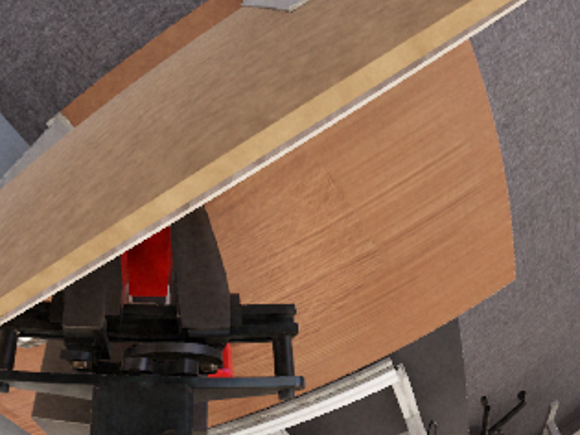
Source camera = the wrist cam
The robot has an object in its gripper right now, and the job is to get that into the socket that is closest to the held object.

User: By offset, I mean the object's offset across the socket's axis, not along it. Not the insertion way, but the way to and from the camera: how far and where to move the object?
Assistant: 4 mm farther from the camera
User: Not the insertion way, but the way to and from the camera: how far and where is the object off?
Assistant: 4 mm too close to the camera
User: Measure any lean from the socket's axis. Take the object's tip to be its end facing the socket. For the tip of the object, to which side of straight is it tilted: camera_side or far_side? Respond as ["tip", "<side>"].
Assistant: ["tip", "camera_side"]
